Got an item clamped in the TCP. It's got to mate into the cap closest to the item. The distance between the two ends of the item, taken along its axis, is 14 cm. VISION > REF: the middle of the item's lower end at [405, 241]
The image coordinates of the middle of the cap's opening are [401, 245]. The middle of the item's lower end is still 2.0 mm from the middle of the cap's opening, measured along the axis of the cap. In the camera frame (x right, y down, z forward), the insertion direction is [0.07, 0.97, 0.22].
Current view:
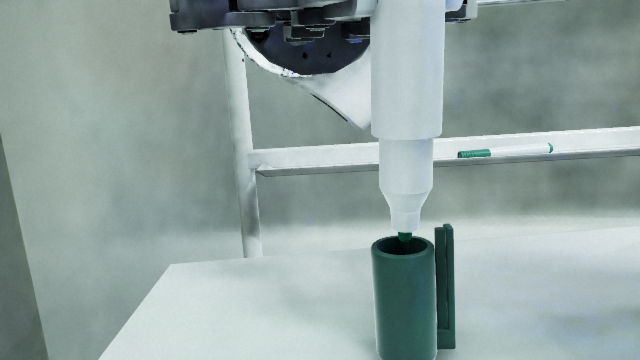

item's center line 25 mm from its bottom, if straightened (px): [402, 150]

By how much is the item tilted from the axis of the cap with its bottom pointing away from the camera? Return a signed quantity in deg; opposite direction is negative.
5.1

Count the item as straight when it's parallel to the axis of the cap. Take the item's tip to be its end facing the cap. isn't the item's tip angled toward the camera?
no
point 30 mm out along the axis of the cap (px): [398, 138]
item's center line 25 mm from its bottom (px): [405, 152]
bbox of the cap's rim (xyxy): [376, 237, 427, 255]
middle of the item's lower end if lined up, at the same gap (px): [401, 238]

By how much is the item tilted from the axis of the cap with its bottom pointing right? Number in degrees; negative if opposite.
-1.9
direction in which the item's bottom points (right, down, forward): [0.05, 0.95, 0.30]
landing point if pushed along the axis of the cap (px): [405, 248]
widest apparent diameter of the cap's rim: 51 px
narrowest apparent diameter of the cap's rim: 18 px
